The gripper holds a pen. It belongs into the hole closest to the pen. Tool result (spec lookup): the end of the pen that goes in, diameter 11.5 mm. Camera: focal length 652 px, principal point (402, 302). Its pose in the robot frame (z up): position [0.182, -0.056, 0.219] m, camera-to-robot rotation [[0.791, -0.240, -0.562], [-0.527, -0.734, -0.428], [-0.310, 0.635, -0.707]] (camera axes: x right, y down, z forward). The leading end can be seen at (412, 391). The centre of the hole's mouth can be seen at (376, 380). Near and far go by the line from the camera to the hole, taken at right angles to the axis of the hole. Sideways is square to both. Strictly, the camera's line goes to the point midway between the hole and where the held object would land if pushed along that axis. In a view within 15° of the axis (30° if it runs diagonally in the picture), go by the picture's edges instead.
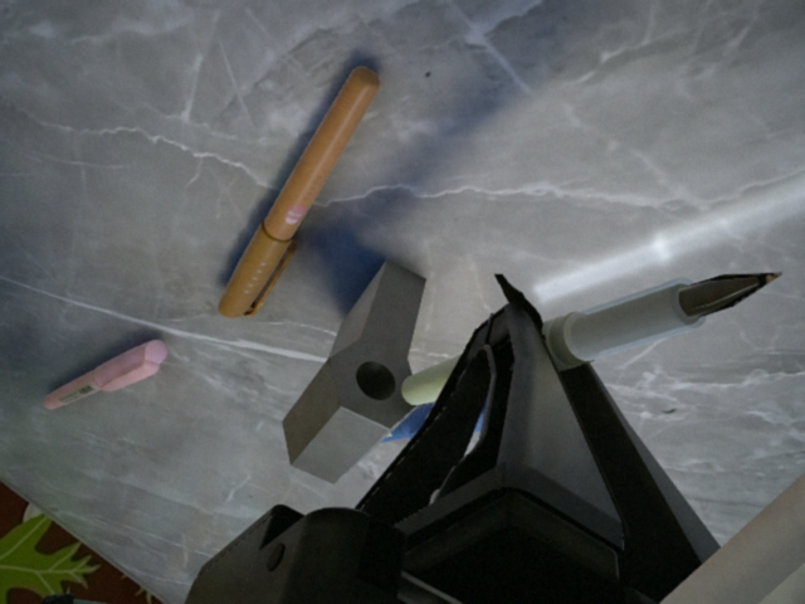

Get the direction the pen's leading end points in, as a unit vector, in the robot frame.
[-0.90, -0.32, -0.30]

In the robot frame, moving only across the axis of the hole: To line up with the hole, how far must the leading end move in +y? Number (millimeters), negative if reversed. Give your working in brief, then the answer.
Move right ≈ -11.1 mm, along [0.46, -0.85, 0.26]
Move away from the camera ≈ -3.2 mm, along [0.12, -0.23, -0.97]
y: -11.1 × -0.85 + -3.2 × -0.23 = 10.2 mm
Answer: 10.2

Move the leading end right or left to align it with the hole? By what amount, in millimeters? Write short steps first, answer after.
Leading end at (412, 391), hole at (376, 380)
Gap along the axis ≈ 5.0 mm
Pushed straight in, it lands at (405, 398)
Its miss has a component of 33.6 px right
Scale that way ≈ 3.03 px/mm
Offset = 33.6 / 3.03 = 11.1 mm
Answer: left, 11.1 mm

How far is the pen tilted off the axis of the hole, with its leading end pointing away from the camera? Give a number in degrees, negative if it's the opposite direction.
15

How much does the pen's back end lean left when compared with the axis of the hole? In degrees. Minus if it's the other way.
-12

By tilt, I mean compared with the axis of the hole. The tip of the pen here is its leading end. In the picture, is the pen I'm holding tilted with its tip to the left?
Yes

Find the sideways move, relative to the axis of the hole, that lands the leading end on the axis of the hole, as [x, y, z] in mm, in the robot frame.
[-5.5, 10.1, 0.2]
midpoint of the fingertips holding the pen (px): (520, 343)
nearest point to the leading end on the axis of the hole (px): (382, 373)
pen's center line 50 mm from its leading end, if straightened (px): (496, 305)
